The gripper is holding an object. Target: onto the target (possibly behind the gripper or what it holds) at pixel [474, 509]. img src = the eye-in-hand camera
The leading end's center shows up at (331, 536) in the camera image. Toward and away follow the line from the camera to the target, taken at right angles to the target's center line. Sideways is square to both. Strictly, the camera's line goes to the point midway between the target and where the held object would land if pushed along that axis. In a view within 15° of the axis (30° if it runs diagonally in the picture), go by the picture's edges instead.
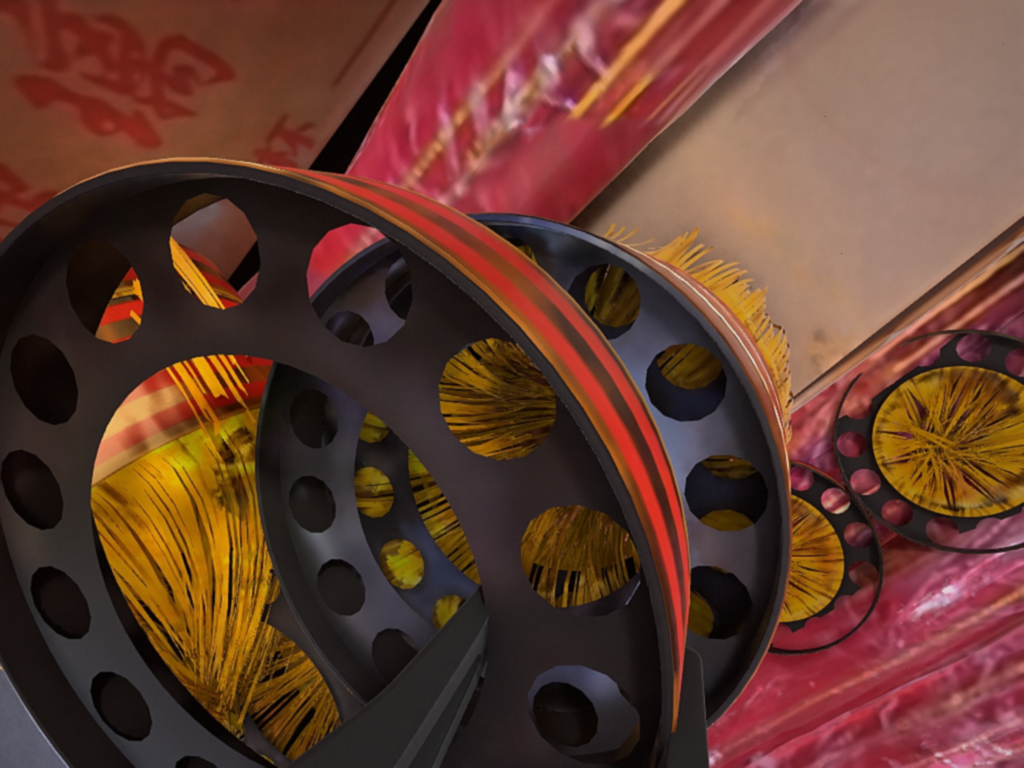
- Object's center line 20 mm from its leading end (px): (275, 580)
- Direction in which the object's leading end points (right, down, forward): [0.33, -0.24, 0.91]
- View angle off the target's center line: 32°
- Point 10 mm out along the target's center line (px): (457, 520)
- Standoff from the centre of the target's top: 38 mm
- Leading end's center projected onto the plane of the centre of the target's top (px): (415, 492)
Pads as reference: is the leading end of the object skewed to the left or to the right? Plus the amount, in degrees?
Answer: 0°
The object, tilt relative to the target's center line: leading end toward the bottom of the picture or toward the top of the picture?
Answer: Up
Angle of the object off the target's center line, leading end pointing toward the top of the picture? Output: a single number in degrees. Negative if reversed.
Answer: 8
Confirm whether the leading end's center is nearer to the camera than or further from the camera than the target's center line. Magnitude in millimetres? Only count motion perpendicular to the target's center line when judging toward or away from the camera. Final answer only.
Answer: Further, 14 mm
